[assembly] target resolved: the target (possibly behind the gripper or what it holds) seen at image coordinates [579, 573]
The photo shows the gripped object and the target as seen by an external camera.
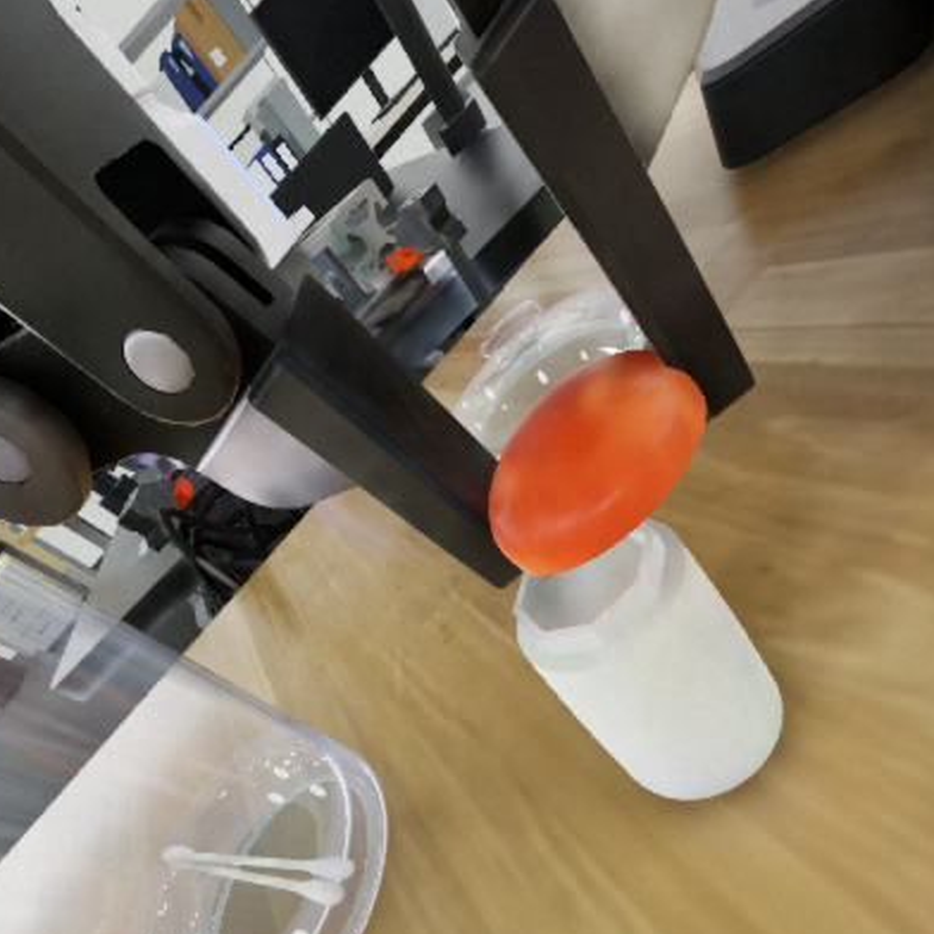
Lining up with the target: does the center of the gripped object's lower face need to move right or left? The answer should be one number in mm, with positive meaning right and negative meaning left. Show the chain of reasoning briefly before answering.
Lower end at [599, 479], target at [579, 573]
Gap along the axis ≈ 11.4 mm
Pushed straight on, it lands at [637, 541]
Its miss has a component of 65.5 px right
Scale that way ≈ 7.26 px/mm
Offset = 65.5 / 7.26 = 9.0 mm
So: -9.0

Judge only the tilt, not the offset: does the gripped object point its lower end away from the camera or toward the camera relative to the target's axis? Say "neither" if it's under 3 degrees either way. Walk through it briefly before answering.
If it were straight, the gripped object would be seen about 58° from end-on
It's seen about 64° from end-on
Its upper end leans 64 - 58 = 6° away from the camera, so its lower end points toward the camera
So: toward
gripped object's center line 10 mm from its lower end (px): [546, 418]
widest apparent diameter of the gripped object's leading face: 252 px
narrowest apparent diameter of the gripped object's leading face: 108 px
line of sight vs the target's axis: 52 degrees
